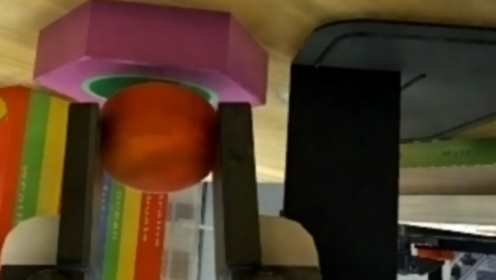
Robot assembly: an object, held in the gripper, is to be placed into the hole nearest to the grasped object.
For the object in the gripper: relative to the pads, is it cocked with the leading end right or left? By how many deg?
2° right
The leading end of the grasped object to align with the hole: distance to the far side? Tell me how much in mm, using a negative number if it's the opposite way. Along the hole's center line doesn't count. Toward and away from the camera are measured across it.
19
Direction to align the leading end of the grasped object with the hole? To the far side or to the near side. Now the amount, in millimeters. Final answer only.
19 mm to the far side
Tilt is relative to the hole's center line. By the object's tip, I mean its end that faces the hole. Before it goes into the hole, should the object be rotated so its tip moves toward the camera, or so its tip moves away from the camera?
It should be rotated so its tip moves toward the camera.
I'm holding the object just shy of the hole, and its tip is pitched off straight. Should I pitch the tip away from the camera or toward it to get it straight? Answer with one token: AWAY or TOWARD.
TOWARD
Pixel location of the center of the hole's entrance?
[149, 93]
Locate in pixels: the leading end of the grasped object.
[158, 120]
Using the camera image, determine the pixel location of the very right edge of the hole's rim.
[210, 99]
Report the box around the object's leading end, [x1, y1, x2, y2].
[99, 80, 217, 153]
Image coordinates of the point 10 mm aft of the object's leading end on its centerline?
[156, 152]
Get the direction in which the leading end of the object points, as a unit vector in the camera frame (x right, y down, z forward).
[0.05, -0.78, 0.63]
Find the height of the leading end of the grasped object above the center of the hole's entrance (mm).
11
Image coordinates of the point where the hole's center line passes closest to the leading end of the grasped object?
[146, 131]
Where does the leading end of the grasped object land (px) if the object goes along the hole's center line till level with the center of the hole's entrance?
[162, 77]
